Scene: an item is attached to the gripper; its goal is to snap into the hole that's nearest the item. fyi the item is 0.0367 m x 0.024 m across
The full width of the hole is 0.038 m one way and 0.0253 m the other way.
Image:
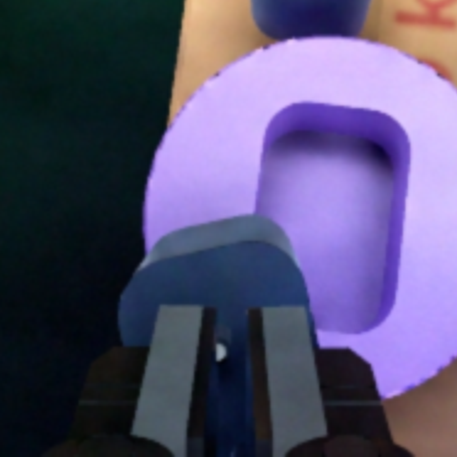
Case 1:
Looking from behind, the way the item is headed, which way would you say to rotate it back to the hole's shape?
Clockwise.

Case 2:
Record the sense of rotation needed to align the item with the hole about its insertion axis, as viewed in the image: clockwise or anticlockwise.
clockwise

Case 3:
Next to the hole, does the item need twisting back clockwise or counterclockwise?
clockwise

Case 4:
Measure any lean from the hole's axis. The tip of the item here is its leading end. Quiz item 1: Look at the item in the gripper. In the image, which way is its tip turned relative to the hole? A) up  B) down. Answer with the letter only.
A

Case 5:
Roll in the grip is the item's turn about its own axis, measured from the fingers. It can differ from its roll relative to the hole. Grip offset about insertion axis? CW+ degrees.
-12.8°

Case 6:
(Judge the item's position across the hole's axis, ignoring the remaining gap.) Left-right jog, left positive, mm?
-15.6 mm

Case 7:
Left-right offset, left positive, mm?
15.6 mm

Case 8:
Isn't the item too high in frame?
No
